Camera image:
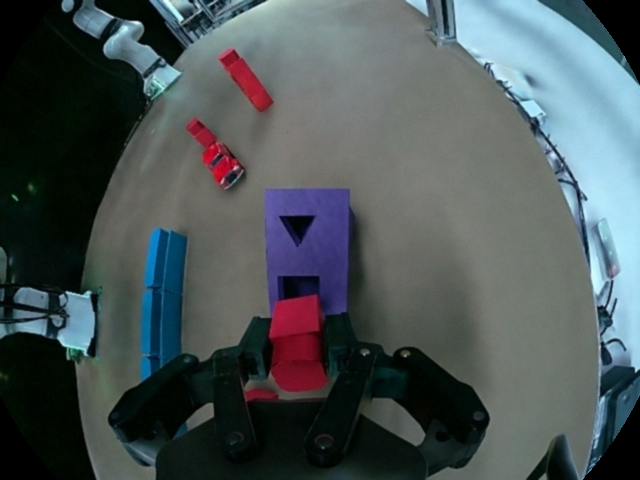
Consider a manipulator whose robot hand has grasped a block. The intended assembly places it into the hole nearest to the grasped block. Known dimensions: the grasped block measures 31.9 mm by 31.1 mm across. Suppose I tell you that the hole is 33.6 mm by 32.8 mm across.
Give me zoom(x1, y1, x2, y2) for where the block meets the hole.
zoom(230, 250, 380, 400)
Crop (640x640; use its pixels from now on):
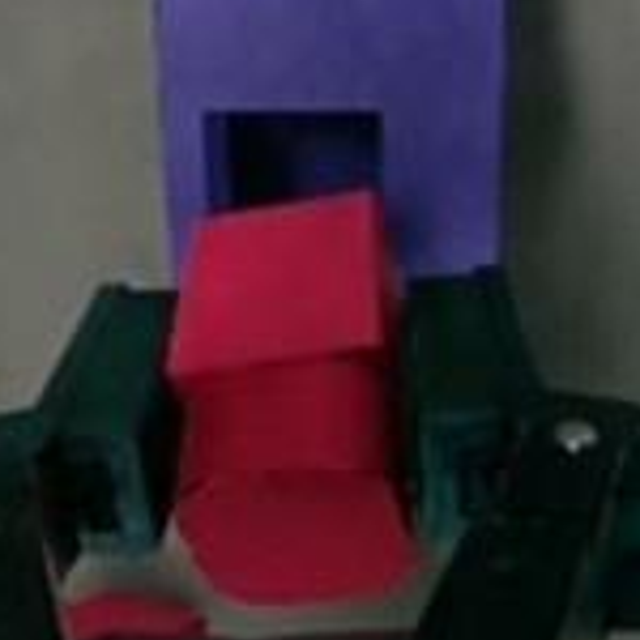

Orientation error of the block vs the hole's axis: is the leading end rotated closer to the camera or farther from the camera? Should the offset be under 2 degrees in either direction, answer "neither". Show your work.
Leading end at [304, 277]
50 mm back along its center line: [297, 495]
If it were straight, that would be at [290, 443]
The difference has a component of 54.9 px farther from the camera
At about 5.75 px/mm, that's 54.9 / 5.75 = 9.5 mm
Its rear end leans asin(9.5 / 50) = 11° that way, so its leading end points closer to the camera
So: closer

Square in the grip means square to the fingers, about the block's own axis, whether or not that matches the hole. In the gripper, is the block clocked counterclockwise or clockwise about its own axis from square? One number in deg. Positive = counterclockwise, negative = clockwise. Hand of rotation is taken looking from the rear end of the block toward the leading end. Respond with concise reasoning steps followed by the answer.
Across its leading end, its midline runs from [219, 291] to [392, 262]
Square in the fingers, that would run from [216, 281] to [394, 272]
So it's rolled about 8° counterclockwise
So: 8

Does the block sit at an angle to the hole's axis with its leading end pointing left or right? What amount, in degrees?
2 degrees left

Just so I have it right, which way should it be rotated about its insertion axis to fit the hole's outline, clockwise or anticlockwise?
Clockwise

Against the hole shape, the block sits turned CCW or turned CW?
CCW

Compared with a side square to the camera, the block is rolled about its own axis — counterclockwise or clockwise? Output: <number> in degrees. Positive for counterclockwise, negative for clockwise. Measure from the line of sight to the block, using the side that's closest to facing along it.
15

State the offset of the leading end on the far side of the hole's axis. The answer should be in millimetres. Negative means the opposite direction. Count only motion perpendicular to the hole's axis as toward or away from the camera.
8.8
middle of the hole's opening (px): [294, 197]
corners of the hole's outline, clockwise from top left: [201, 110], [383, 110], [383, 278], [211, 277]
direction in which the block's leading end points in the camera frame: [-0.04, -0.35, 0.94]
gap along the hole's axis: 14.8 mm
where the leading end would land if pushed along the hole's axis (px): [308, 242]
